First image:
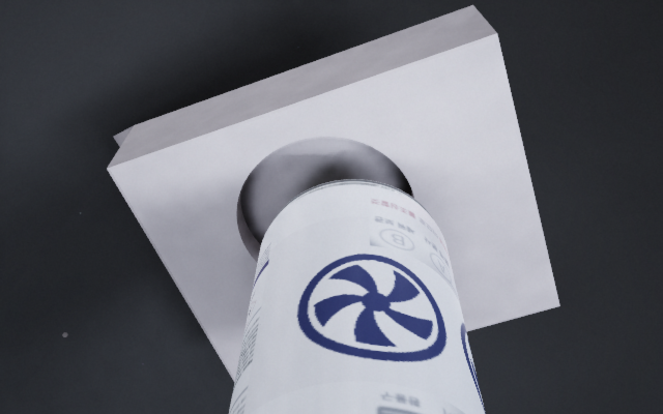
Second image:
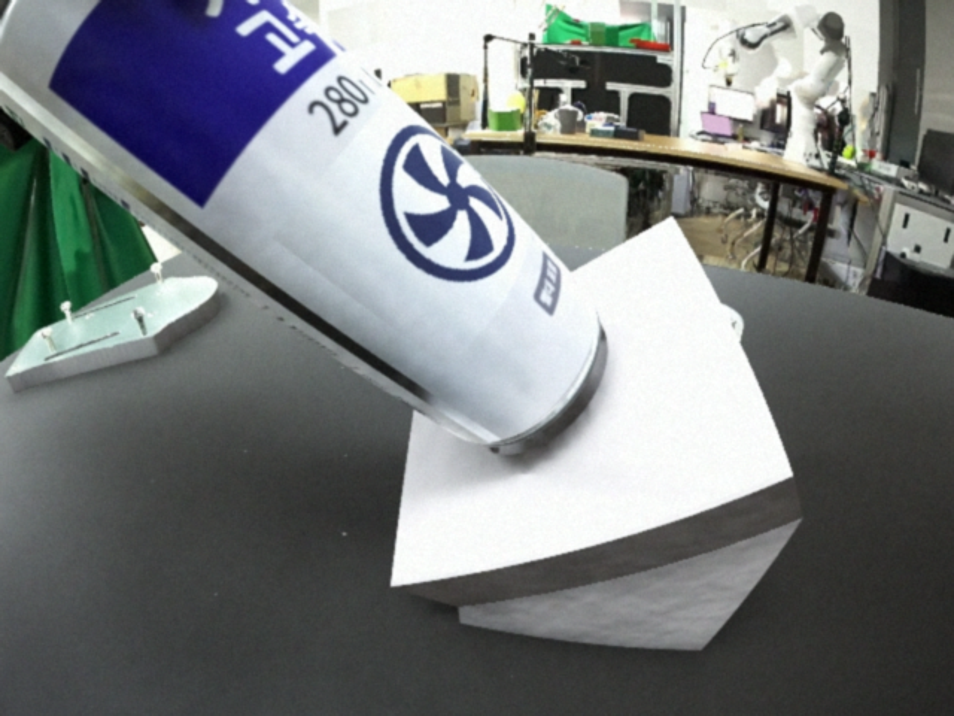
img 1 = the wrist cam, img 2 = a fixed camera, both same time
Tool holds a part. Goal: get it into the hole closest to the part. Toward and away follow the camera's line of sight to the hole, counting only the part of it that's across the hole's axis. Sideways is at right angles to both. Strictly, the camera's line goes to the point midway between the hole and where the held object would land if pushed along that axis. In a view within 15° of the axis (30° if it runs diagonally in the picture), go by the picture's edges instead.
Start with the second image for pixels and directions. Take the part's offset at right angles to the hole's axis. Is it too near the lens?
Yes
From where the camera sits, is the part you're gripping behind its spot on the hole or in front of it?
In front
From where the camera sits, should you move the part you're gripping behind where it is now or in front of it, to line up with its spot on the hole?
Behind
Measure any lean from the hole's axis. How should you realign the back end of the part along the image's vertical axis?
Tilt it up
